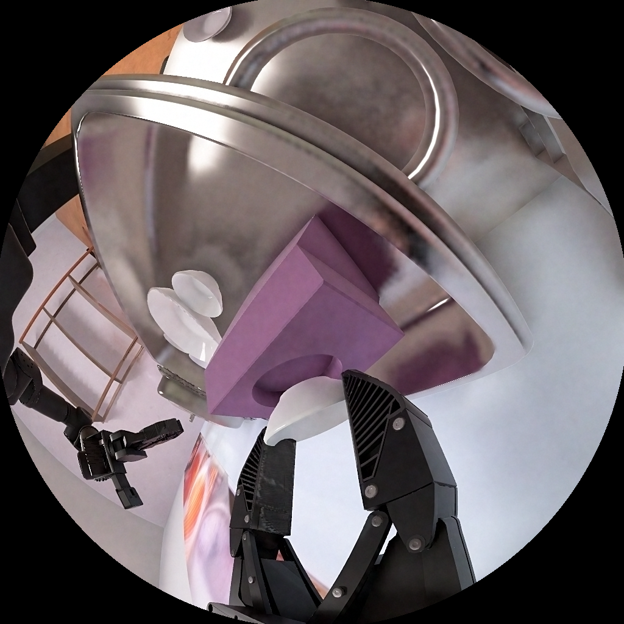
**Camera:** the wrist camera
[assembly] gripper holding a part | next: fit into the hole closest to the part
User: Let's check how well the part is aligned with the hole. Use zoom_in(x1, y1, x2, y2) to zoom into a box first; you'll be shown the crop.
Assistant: zoom_in(210, 290, 410, 490)
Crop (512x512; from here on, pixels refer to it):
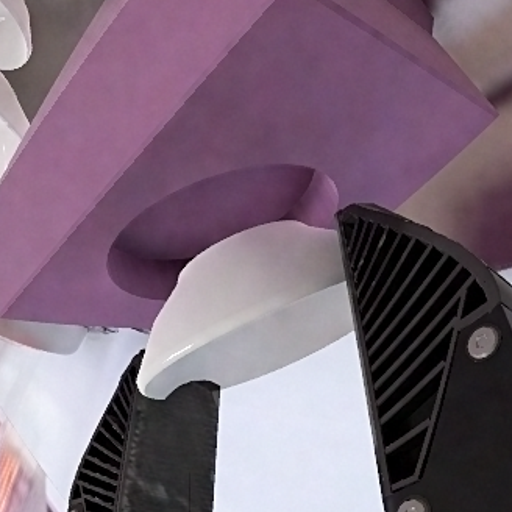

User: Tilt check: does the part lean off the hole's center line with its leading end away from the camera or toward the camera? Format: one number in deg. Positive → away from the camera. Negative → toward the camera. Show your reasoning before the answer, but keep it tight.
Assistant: If it were straight, the part would be seen about 65° from end-on
It's seen about 70° from end-on
Its rear end leans 70 - 65 = 5° away from the camera, so its leading end points toward the camera
So: -5

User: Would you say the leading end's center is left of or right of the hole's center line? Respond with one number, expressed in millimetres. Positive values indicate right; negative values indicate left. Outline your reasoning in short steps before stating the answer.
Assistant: Leading end at (244, 259), hole at (227, 242)
Gap along the axis ≈ 6.7 mm
Pushed straight in, it lands at (235, 238)
Its miss has a component of 9.8 px right
Scale that way ≈ 3.88 px/mm
Offset = 9.8 / 3.88 = 2.5 mm
So: 2.5
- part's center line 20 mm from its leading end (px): (278, 329)
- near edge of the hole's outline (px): (201, 179)
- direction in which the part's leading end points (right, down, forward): [-0.40, -0.68, 0.61]
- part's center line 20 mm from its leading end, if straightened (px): (274, 328)
